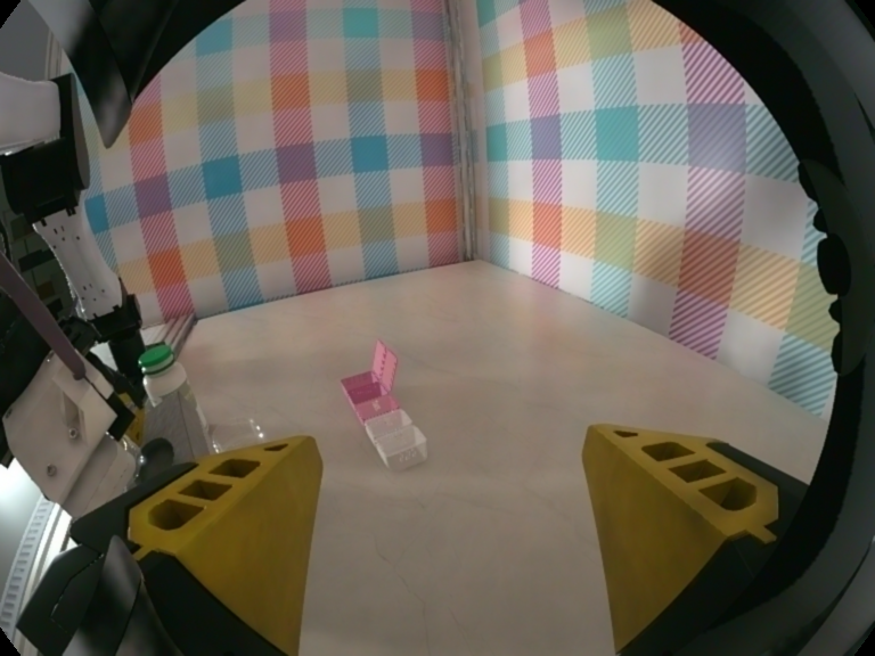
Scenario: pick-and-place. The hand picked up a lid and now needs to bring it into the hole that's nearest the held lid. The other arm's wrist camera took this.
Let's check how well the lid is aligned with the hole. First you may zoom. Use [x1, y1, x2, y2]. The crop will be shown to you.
[40, 380, 200, 540]
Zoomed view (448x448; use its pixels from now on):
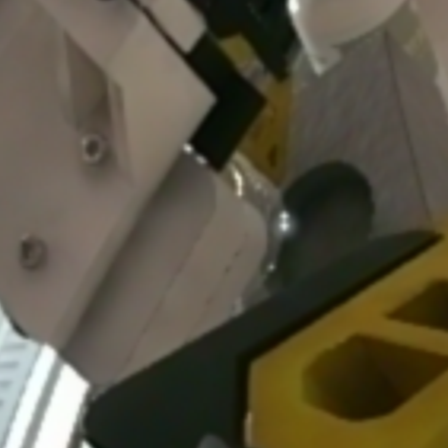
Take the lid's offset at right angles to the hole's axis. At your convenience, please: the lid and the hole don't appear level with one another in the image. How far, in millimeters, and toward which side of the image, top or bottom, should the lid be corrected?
Toward the top, 15.6 mm
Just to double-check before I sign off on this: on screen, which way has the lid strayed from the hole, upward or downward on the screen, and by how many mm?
Downward, 15.6 mm
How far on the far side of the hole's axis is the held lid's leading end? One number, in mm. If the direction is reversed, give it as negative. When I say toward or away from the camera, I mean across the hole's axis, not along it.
+23.8
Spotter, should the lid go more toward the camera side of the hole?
Yes
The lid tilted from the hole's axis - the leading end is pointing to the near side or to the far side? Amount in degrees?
1° to the far side
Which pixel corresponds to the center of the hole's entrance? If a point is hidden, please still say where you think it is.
(314, 232)
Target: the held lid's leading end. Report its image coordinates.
(236, 243)
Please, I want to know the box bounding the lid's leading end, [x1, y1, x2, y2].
[190, 181, 285, 308]
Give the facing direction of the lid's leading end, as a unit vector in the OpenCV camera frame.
[0.09, 0.73, 0.68]
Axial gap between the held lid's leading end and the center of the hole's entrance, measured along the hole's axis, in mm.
3.1 mm
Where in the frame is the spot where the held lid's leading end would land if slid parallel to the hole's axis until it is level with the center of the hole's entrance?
(243, 249)
